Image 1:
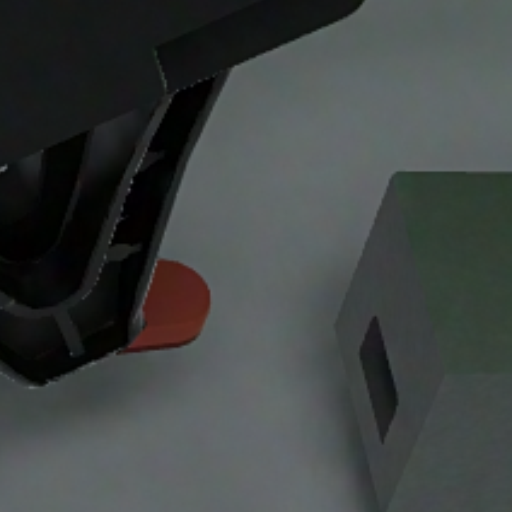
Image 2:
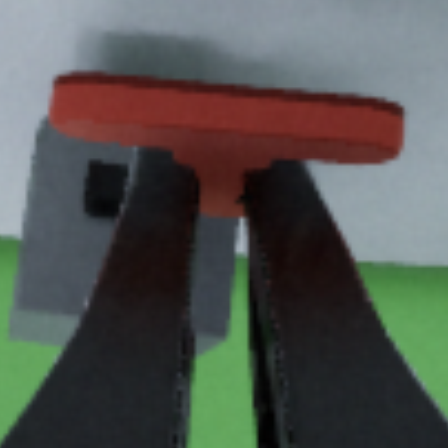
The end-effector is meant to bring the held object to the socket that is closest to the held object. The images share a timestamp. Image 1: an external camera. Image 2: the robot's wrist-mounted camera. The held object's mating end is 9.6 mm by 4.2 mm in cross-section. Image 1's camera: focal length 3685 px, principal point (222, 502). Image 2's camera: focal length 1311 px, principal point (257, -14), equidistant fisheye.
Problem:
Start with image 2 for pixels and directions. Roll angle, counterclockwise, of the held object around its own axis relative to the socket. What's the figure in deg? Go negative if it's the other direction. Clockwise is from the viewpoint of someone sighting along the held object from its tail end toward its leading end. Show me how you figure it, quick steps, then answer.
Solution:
Across its leading end, its midline runs from (190, 197) to (248, 202)
Matched to the socket, that would run from (190, 197) to (248, 203)
So it's rolled about 1° counterclockwise
Final answer: 1
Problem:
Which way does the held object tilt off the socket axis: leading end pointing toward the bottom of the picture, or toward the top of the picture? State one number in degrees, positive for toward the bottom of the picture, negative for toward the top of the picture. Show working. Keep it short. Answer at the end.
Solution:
Leading end at (219, 200)
30 mm back along its center line: (221, 143)
If it were straight, that would be at (279, 132)
The difference has a component of 12.5 px toward the bottom of the picture
At about 10.07 px/mm, that's 12.5 / 10.07 = 1.2 mm
Its tail end leans asin(1.2 / 30) = 2° that way, so its leading end points toward the top of the picture
Final answer: -2
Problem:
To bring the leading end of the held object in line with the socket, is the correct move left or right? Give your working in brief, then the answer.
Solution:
Leading end at (219, 200), socket at (133, 194)
Gap along the axis ≈ 19.0 mm
Pushed straight in, it lands at (191, 231)
Its miss has a component of 59.1 px right
Scale that way ≈ 7.56 px/mm
Offset = 59.1 / 7.56 = 7.8 mm
Final answer: left
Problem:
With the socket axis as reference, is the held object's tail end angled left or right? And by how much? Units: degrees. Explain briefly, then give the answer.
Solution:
Leading end at (219, 200)
30 mm back along its center line: (221, 143)
If it were straight, that would be at (279, 132)
The difference has a component of 56.4 px left
At about 10.25 px/mm, that's 56.4 / 10.25 = 5.5 mm
Its tail end leans asin(5.5 / 30) = 11° that way, so its leading end points right
Final answer: left, 11°
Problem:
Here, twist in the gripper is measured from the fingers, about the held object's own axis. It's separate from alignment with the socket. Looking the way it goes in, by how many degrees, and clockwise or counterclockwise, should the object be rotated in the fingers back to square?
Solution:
It should be rotated 5° counterclockwise back to square.
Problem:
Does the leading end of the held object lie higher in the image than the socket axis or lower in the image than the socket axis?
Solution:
lower
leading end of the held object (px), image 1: (205, 297)
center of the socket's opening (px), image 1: (378, 377)
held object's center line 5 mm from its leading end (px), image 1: (163, 301)
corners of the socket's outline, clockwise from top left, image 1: (375, 309), (399, 402), (382, 445), (358, 352)
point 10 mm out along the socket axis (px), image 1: (291, 377)
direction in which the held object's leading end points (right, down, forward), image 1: [0.90, -0.13, 0.42]
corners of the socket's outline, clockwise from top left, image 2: (88, 159), (184, 174), (178, 229), (81, 215)
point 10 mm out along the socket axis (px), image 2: (143, 176)
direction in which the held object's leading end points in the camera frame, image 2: [-0.03, 0.34, 0.94]
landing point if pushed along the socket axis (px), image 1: (372, 297)
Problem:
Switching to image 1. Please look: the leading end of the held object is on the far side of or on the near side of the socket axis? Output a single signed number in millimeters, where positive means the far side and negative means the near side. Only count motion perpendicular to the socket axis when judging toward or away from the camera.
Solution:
2.2
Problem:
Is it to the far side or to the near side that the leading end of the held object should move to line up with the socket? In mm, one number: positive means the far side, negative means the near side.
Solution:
-2.2
